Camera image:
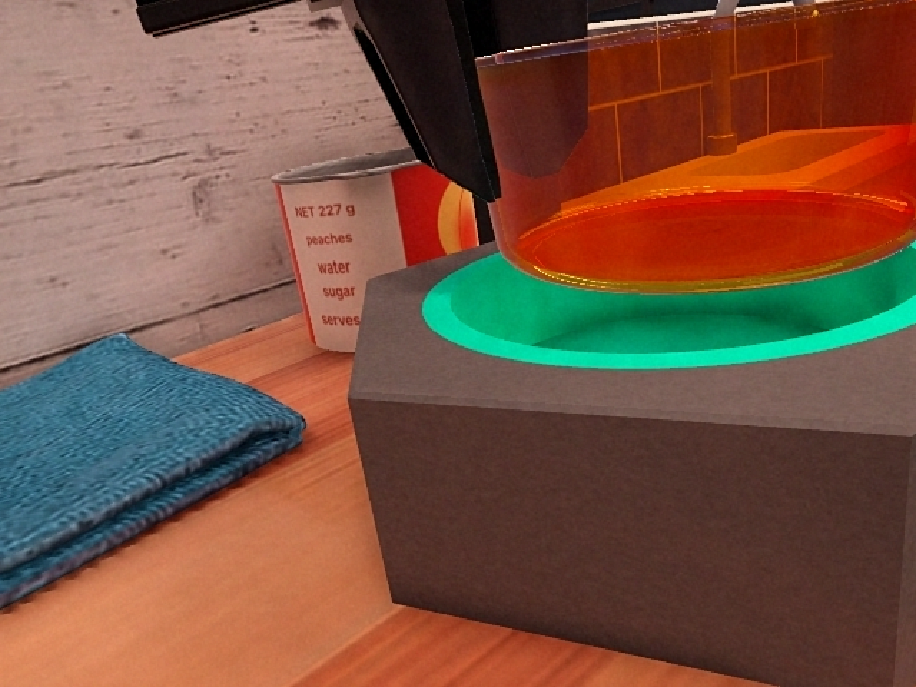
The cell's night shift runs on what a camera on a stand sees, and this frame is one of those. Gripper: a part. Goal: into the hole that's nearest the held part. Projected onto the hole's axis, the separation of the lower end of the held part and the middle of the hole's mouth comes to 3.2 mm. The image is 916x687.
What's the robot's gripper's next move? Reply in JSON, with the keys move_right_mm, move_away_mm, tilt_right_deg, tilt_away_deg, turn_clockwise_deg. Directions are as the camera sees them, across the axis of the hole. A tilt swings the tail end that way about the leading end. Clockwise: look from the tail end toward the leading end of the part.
{"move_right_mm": -5.4, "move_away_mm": -10.9, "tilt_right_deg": -1, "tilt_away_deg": 1, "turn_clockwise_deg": 0}
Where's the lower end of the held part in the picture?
(696, 238)
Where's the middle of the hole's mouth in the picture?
(668, 270)
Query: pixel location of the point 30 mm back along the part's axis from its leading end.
(692, 79)
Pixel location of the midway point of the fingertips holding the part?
(500, 183)
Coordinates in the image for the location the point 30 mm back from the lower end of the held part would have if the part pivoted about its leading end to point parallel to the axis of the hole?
(690, 79)
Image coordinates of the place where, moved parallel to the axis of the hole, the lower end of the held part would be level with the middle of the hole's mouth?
(696, 253)
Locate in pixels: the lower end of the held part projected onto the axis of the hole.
(667, 254)
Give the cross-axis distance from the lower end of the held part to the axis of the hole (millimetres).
12 mm
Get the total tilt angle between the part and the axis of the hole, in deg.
1°
